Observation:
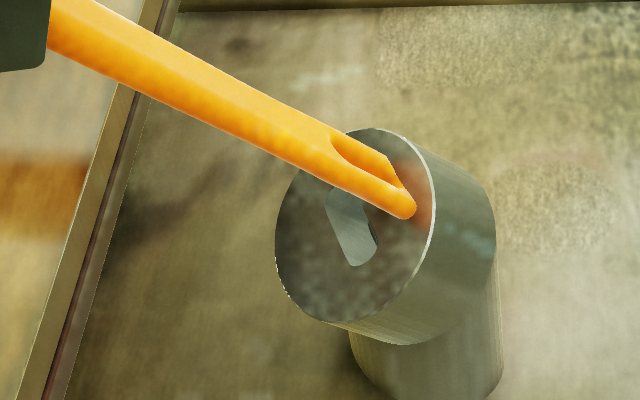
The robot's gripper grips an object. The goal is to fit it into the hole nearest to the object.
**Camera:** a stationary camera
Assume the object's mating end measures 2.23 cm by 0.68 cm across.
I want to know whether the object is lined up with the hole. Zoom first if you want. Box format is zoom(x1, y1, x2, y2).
zoom(140, 0, 520, 380)
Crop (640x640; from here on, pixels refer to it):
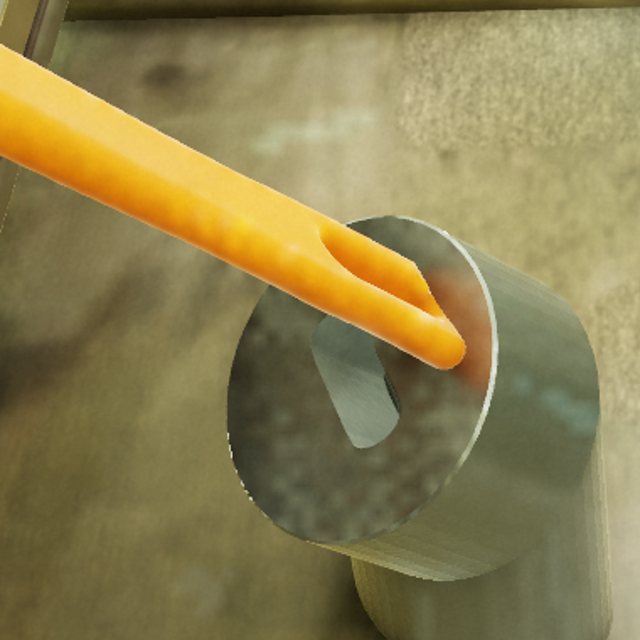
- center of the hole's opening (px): (354, 376)
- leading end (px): (432, 319)
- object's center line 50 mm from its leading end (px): (234, 224)
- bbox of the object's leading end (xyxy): [397, 266, 469, 370]
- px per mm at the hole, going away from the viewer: 4.6
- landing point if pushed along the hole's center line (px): (435, 320)

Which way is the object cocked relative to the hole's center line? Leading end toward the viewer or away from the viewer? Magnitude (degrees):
away, 1°

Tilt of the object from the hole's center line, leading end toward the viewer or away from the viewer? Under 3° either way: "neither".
neither

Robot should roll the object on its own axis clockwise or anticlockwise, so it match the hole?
clockwise

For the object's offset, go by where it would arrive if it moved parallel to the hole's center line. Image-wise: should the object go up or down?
Down

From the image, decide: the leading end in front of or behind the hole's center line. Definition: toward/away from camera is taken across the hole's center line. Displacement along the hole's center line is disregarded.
in front

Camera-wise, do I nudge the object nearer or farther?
farther
